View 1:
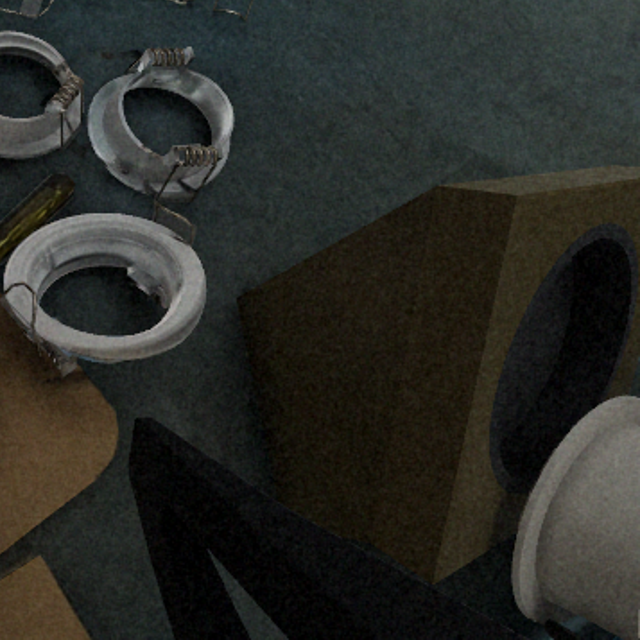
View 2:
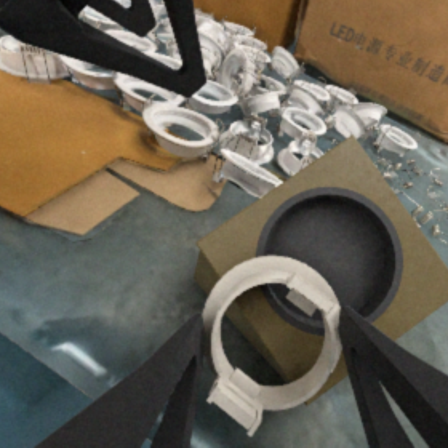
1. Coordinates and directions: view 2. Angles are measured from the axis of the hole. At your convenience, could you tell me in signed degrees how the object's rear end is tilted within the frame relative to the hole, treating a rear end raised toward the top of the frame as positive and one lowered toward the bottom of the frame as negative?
+5°
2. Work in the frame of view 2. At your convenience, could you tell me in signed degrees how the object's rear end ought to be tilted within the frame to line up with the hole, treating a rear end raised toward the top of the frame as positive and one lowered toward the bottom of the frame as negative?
-5°
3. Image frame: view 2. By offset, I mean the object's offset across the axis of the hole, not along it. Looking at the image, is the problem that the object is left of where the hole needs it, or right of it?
It's left of it.
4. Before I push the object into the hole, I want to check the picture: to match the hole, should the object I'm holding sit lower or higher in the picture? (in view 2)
higher
